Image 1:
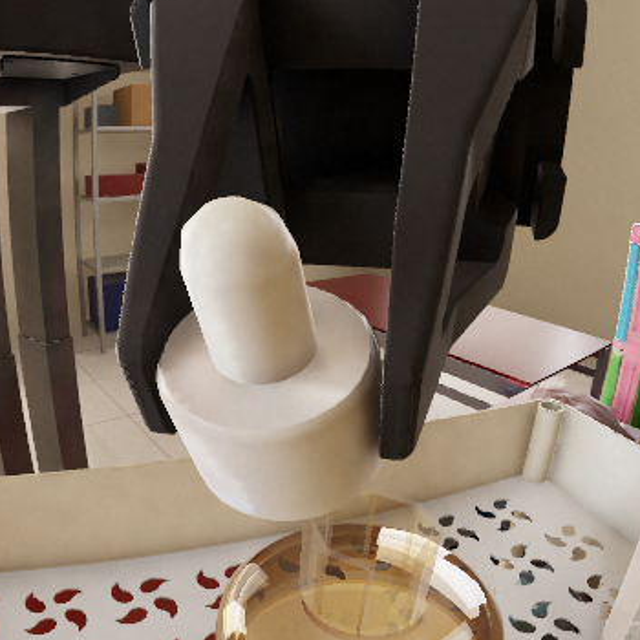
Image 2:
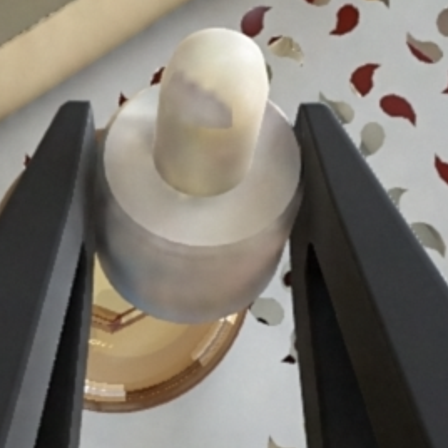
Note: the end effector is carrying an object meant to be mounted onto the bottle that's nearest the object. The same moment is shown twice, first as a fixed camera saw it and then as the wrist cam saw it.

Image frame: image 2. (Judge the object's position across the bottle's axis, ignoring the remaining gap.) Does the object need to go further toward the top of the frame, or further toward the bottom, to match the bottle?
Further toward the bottom
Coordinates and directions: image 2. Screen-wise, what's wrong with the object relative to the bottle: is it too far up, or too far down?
It's too far up on the screen.
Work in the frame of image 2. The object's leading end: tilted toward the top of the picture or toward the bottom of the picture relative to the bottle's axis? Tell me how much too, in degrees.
Down, 25 deg
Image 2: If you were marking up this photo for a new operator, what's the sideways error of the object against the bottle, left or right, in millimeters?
Right, 11.7 mm
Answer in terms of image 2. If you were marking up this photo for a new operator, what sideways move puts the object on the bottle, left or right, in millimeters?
Left, 11.7 mm
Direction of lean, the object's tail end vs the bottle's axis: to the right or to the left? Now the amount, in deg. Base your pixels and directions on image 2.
Right, 1 deg
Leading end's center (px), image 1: [289, 436]
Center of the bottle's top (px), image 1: [372, 525]
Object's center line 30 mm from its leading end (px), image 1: [260, 229]
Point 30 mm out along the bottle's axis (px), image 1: [395, 323]
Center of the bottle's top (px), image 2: [109, 260]
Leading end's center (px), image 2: [188, 227]
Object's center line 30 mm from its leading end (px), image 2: [196, 83]
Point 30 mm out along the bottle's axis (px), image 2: [80, 265]
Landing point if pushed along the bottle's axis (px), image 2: [188, 230]
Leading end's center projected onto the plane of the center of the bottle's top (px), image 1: [286, 532]
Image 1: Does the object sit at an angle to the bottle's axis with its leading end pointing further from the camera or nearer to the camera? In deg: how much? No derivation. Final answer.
Further, 25 deg
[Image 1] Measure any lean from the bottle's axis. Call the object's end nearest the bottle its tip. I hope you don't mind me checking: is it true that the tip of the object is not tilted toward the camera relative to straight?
Yes
